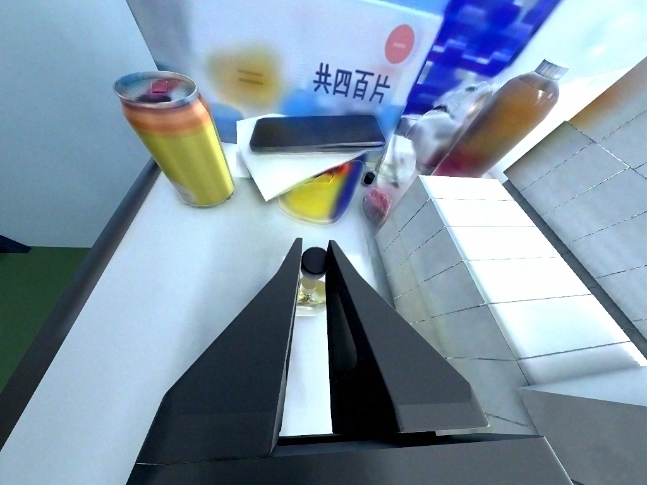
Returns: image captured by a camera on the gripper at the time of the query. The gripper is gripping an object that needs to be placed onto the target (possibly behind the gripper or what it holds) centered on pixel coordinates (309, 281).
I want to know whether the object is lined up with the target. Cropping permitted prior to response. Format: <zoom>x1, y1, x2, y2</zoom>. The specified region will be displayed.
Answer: <zoom>260, 230, 360, 330</zoom>
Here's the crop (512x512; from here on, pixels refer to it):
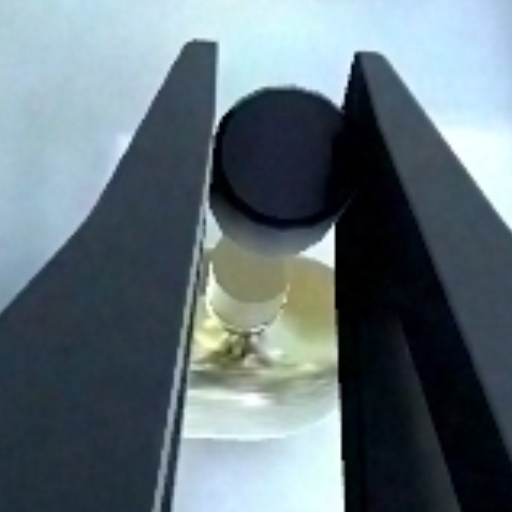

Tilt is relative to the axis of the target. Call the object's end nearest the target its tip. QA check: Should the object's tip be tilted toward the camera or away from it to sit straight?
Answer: The tip should be tilted 8.4° toward the camera.

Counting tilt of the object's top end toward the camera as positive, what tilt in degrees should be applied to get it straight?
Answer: -8.4°

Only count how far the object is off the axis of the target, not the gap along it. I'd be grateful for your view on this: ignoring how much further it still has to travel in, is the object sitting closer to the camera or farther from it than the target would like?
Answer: closer

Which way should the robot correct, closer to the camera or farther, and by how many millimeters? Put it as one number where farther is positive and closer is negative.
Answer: +1.8 mm

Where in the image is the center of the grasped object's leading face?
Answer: (275,189)

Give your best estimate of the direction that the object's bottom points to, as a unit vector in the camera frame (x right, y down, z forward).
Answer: [-0.14, 0.38, 0.91]

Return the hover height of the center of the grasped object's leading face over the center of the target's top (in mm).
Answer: 29.3

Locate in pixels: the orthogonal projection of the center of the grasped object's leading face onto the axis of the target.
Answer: (275,174)

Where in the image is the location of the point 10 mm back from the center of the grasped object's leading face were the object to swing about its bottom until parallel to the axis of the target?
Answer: (285,150)
